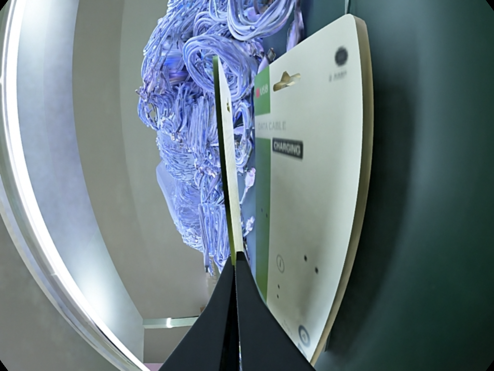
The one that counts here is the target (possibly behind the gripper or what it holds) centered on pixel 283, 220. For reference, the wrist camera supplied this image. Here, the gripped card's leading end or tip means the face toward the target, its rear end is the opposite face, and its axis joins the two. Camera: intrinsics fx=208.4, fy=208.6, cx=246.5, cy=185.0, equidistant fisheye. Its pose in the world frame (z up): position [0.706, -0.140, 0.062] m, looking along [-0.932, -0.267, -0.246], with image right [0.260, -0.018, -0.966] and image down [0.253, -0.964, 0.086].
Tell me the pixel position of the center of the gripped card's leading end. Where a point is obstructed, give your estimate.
(238, 226)
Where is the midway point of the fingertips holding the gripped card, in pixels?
(236, 260)
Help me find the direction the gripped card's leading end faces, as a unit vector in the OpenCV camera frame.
[1.00, -0.08, 0.01]
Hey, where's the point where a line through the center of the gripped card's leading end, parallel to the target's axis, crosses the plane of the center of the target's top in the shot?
(266, 222)
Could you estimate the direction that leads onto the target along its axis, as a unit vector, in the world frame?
[0.00, 0.00, -1.00]
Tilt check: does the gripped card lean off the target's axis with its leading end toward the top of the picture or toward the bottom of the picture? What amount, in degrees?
3° down
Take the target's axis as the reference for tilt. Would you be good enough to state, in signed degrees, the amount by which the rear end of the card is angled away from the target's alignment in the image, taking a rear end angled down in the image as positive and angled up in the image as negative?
-3°
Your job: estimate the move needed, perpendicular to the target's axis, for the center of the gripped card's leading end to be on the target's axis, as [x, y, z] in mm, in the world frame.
[25.9, 12.9, 0.0]
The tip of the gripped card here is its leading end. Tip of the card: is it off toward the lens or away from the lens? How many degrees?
Toward the lens, 13°
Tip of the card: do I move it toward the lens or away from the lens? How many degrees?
Away from the lens, 13°
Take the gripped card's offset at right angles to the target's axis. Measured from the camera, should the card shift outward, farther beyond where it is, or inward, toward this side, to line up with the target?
Inward
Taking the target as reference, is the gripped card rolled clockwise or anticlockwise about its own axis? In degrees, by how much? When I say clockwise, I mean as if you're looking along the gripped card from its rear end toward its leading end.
1° anticlockwise
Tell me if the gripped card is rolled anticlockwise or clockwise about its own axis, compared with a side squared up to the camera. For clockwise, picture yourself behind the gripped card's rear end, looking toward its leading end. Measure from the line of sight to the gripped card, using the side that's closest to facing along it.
clockwise
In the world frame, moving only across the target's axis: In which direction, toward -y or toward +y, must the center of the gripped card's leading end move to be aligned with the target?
+y
